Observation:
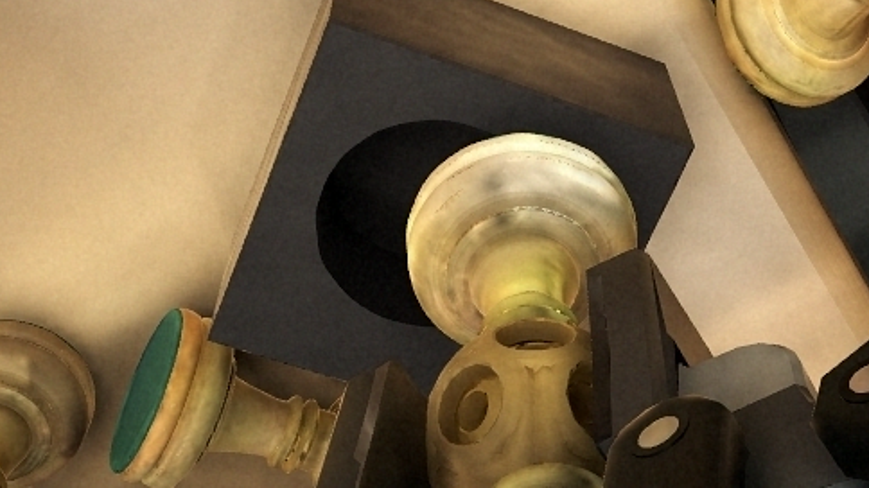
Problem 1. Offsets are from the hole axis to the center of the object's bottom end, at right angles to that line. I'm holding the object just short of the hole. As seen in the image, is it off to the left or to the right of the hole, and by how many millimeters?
To the right, 12.3 mm
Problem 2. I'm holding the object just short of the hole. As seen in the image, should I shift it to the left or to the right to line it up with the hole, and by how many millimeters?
To the left, 12.3 mm
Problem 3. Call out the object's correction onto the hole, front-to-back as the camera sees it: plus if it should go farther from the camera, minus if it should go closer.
+4.8 mm
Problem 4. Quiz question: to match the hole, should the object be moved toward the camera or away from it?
Away from it
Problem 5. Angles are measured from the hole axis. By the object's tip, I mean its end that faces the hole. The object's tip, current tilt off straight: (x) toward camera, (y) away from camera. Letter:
x
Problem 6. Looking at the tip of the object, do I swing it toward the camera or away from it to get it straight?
Away
